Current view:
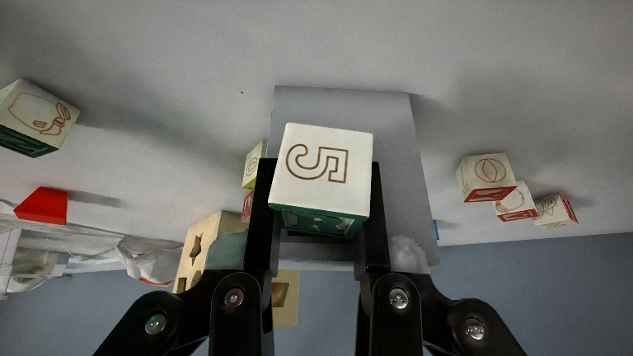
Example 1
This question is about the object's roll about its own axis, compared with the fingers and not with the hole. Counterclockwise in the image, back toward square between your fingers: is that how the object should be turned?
Yes
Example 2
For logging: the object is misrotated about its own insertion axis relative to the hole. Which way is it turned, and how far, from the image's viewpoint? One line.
clockwise 7 degrees
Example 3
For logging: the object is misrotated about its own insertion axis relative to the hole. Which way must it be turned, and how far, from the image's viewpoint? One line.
counterclockwise 7 degrees
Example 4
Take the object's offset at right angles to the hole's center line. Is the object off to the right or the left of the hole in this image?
The left
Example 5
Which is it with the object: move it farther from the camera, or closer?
Move it farther from the camera, 1 mm.
